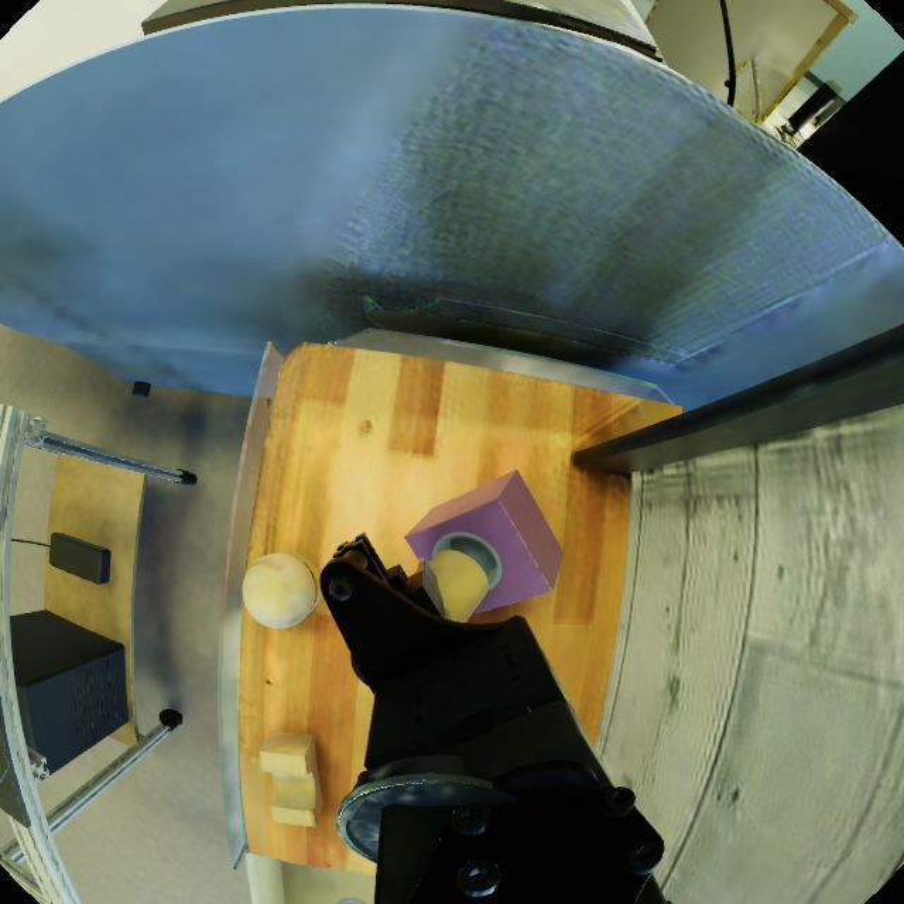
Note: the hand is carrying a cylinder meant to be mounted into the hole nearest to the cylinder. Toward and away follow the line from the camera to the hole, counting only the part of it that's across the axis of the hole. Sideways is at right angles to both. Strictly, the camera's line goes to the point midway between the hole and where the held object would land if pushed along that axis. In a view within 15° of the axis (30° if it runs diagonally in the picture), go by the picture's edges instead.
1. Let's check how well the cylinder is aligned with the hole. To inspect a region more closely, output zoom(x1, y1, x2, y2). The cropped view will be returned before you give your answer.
zoom(380, 490, 530, 640)
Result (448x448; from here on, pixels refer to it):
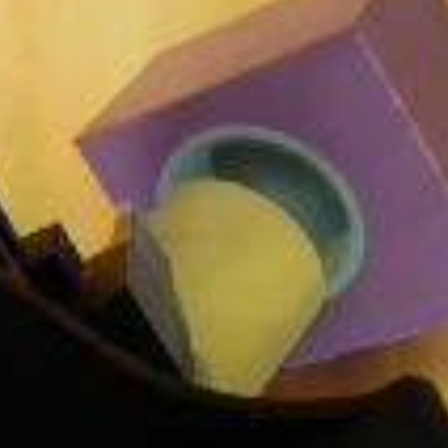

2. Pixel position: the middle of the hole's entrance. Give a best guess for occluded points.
(258, 221)

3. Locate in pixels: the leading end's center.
(238, 257)

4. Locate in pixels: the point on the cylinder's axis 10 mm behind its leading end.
(204, 298)

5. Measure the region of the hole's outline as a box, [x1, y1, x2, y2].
[169, 137, 351, 299]

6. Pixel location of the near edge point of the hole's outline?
(300, 155)

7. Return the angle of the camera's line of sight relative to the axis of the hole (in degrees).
39

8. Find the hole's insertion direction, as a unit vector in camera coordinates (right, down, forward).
[0.37, -0.31, 0.88]

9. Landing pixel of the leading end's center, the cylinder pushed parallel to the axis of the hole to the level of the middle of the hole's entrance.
(254, 232)

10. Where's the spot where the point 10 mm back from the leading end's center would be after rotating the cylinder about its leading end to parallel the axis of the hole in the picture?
(213, 295)

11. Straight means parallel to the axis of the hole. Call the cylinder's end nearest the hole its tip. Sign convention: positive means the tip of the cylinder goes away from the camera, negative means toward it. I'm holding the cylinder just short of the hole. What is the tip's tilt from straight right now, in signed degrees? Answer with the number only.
-8

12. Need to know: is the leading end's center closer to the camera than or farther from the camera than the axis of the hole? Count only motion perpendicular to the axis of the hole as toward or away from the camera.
Farther

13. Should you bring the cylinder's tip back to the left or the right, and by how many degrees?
The left, 5°

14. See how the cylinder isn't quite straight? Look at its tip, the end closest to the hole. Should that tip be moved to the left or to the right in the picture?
Left

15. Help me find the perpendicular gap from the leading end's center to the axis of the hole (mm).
2
